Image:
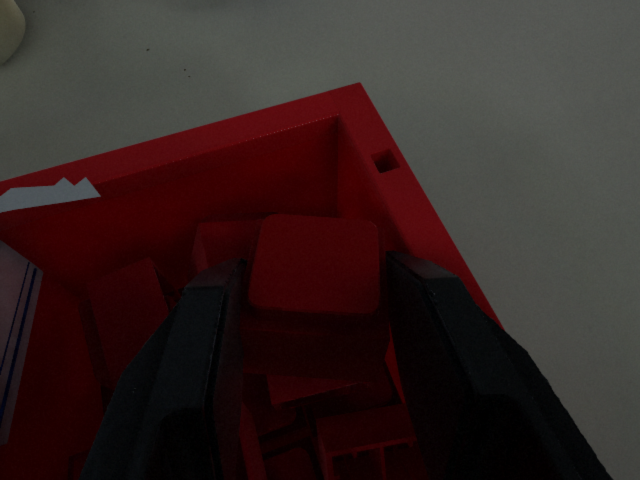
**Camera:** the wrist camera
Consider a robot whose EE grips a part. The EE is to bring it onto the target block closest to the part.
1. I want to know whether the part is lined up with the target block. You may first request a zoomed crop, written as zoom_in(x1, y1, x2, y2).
zoom_in(210, 210, 430, 430)
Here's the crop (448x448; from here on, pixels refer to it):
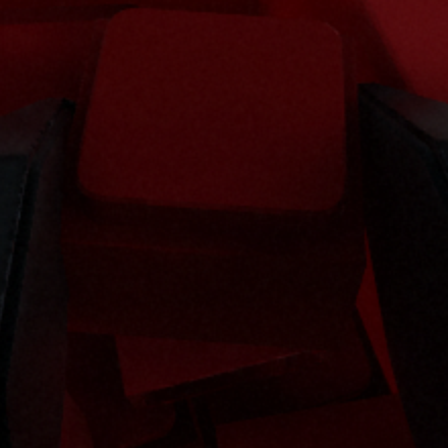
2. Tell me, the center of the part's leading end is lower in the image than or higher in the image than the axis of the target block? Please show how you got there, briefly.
Bottom at (211, 223), target block at (217, 303)
Gap along the axis ≈ 24.9 mm
Pushed straight on, it lands at (218, 278)
Its miss has a component of 25.2 px toward the top of the picture
Scale that way ≈ 6.85 px/mm
Offset = 25.2 / 6.85 = 3.7 mm
Answer: Higher
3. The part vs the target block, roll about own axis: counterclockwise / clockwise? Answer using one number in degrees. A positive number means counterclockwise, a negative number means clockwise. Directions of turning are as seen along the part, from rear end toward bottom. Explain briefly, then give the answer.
Across its bottom, its midline runs from (86, 213) to (337, 232)
Matched to the target block, that would run from (85, 246) to (331, 200)
So it's rolled about 17° clockwise
Answer: -17
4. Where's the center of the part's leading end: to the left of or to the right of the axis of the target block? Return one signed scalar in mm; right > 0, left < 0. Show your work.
Bottom at (211, 223), target block at (217, 303)
Gap along the axis ≈ 24.9 mm
Pushed straight on, it lands at (218, 278)
Its miss has a component of 0.8 px right
Scale that way ≈ 6.85 px/mm
Offset = 0.8 / 6.85 = 0.1 mm
Answer: 0.1
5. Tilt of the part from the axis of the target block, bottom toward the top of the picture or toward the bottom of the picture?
Down
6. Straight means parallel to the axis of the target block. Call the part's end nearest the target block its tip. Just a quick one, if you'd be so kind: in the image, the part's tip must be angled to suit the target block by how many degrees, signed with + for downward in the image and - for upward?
-14°
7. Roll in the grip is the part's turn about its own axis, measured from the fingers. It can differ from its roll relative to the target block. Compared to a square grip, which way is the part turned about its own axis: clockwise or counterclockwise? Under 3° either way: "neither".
Clockwise
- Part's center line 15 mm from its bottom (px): (215, 148)
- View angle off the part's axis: 33°
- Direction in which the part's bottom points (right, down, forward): [-0.04, 0.68, 0.73]
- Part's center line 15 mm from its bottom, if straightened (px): (206, 177)
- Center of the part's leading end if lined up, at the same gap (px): (210, 252)
